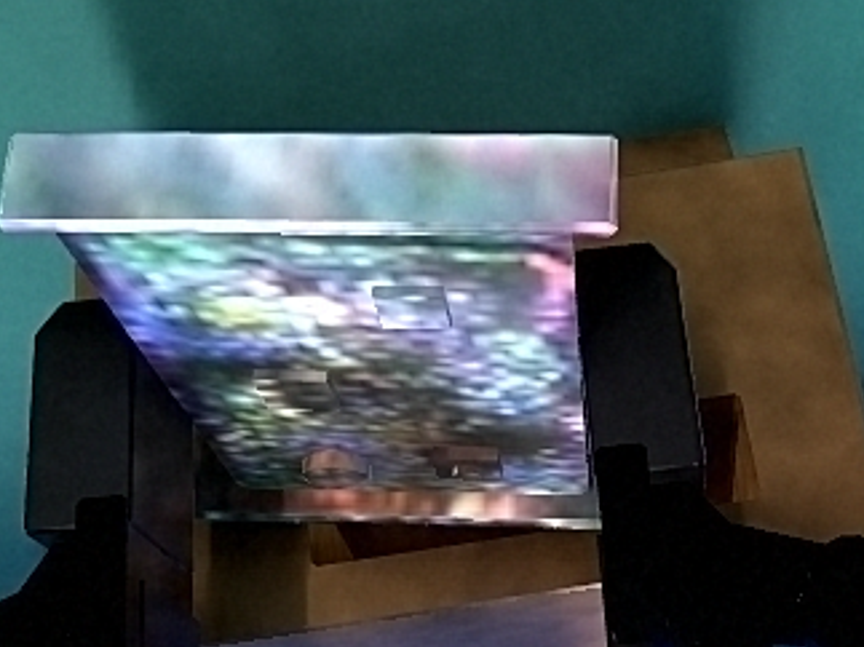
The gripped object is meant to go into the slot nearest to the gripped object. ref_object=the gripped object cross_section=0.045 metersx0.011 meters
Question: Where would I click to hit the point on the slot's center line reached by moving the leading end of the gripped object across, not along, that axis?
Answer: (524, 460)
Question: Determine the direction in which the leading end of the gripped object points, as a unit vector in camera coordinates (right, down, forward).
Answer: [0.07, 0.37, 0.93]
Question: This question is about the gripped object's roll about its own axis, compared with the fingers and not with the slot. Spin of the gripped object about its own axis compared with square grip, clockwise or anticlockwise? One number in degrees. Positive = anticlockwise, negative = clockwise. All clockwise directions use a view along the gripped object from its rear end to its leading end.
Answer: -6.5
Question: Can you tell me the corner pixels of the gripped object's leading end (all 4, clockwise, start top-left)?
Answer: (199, 417), (643, 424), (642, 531), (188, 521)
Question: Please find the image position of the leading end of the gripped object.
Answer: (416, 472)
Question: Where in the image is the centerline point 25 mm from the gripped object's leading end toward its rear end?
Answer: (383, 384)
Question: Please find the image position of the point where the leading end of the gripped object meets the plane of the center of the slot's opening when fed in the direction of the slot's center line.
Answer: (423, 491)
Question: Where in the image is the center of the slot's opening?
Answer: (528, 479)
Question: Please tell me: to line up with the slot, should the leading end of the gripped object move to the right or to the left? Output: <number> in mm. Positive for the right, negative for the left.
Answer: +10.6
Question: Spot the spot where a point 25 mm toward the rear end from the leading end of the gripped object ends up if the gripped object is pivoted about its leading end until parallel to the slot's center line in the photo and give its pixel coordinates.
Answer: (375, 366)
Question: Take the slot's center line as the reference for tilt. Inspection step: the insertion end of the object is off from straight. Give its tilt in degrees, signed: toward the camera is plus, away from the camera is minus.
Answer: -4.2°
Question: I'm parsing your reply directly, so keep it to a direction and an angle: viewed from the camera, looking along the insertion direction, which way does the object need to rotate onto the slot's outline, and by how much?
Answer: counterclockwise 10.0°
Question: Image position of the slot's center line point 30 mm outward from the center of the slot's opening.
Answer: (500, 352)
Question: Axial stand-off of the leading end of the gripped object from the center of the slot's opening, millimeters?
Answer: 5.1 mm
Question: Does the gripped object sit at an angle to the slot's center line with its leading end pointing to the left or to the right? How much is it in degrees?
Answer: 0.4 degrees left
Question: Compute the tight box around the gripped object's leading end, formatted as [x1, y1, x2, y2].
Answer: [188, 417, 643, 531]
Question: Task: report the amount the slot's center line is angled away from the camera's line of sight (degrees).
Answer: 21.7
